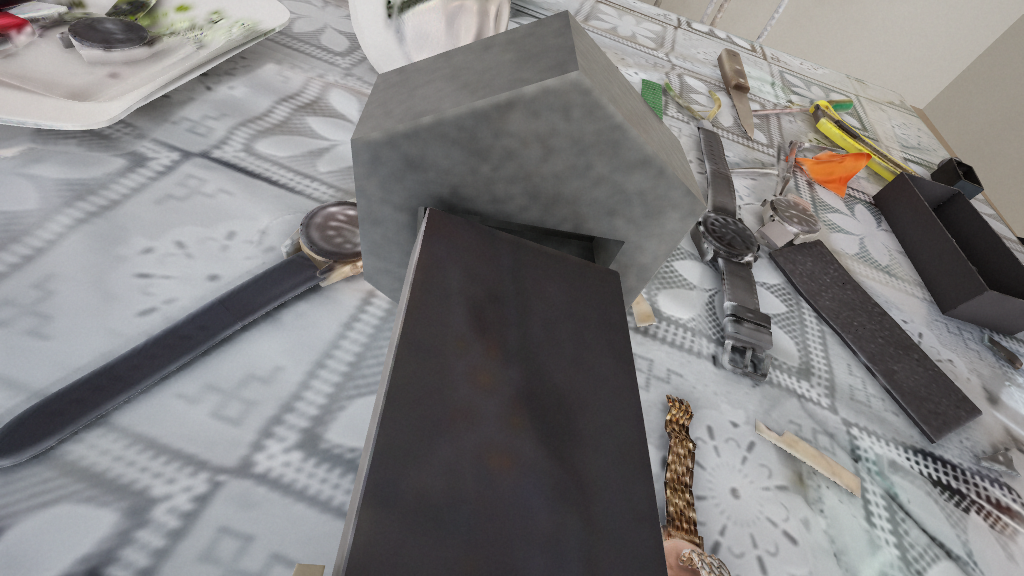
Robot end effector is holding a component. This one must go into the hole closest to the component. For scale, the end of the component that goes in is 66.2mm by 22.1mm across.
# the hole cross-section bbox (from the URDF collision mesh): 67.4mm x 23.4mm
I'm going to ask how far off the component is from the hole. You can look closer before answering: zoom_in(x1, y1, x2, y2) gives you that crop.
zoom_in(210, 26, 760, 576)
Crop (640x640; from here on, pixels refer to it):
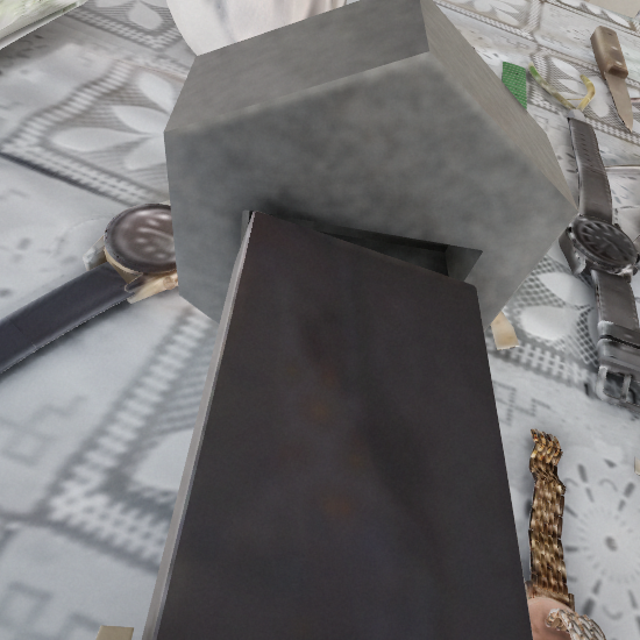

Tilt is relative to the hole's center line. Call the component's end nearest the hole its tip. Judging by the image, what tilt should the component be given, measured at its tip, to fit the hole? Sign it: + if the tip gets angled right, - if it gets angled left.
-2°

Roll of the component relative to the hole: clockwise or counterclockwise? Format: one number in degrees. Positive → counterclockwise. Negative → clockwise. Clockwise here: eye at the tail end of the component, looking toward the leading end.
-11

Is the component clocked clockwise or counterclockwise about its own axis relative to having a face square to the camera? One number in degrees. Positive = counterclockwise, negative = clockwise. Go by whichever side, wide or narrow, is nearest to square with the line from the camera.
-22

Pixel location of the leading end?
(357, 273)

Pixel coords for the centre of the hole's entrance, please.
(358, 259)

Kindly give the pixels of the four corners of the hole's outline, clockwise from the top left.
(242, 209), (483, 250), (452, 300), (238, 268)

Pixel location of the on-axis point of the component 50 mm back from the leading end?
(347, 444)

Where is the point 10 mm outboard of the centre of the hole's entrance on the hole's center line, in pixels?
(358, 286)

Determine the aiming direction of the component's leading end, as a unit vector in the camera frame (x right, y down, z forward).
[0.05, -0.80, 0.60]

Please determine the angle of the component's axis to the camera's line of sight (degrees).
49°

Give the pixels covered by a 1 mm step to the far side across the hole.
2.4

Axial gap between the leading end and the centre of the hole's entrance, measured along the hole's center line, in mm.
5.2 mm

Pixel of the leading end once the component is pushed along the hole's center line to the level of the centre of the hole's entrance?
(357, 260)

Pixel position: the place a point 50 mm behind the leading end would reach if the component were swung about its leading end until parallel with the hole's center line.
(357, 444)

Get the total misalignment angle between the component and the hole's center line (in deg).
2°
